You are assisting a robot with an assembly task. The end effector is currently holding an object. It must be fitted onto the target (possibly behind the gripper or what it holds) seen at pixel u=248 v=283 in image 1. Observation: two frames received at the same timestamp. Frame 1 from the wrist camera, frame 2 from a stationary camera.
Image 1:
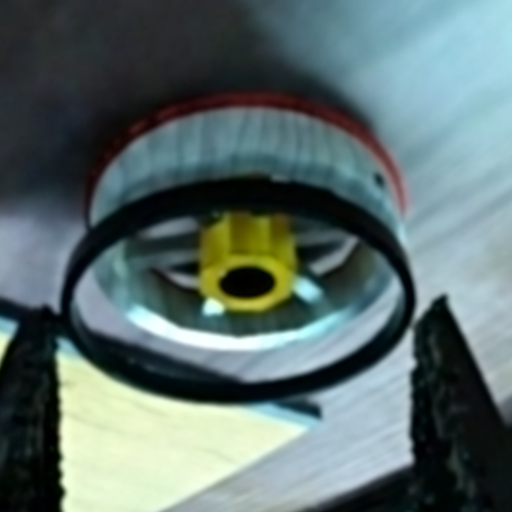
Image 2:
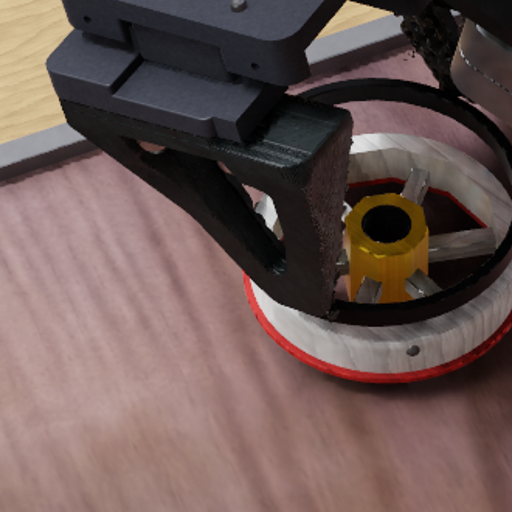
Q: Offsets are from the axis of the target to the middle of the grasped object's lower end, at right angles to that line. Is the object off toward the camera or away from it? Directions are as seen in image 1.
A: away
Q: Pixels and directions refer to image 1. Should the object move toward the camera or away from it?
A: toward
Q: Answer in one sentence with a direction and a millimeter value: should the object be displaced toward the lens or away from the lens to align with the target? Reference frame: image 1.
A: It should be displaced 4.3 mm toward the lens.
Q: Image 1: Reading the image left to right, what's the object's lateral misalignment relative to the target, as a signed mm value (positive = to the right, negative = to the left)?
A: -2.2 mm
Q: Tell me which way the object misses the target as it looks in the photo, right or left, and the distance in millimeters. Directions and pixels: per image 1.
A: Left, 2.2 millimeters
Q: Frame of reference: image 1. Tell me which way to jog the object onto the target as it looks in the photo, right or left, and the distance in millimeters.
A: Right, 2.2 millimeters
